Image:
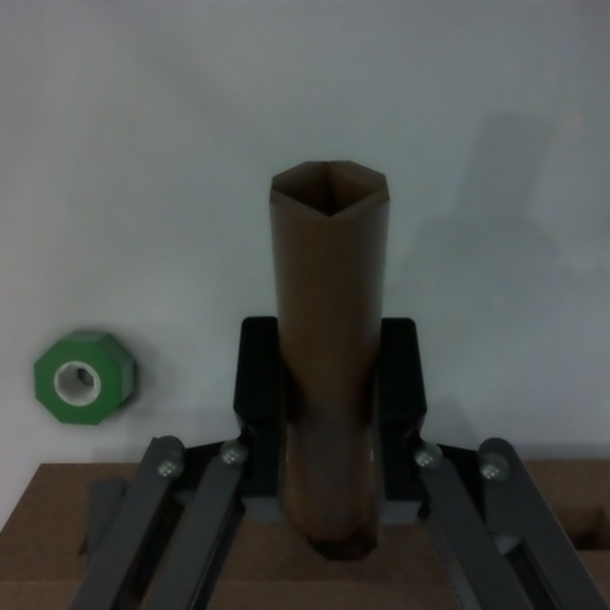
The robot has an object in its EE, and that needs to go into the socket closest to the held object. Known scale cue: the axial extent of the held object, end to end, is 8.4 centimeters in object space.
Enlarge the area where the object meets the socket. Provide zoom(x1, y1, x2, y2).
zoom(160, 230, 540, 610)
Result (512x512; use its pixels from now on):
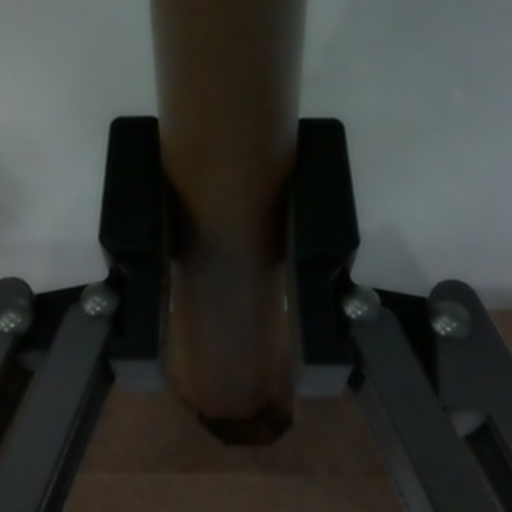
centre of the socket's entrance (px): (246, 402)
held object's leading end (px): (228, 372)
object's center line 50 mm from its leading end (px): (227, 168)
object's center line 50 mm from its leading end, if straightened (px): (224, 127)
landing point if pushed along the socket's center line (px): (228, 393)

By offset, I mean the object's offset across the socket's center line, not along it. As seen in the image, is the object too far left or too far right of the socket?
Too far left

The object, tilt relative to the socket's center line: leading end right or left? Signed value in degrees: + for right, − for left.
-1

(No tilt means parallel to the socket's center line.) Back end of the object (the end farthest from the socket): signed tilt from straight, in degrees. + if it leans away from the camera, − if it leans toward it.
-11°

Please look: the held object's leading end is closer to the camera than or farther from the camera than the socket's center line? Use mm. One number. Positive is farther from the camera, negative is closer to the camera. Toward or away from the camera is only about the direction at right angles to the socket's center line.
+2

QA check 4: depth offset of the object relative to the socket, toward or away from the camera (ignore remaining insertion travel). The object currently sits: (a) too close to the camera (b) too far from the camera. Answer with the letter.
b
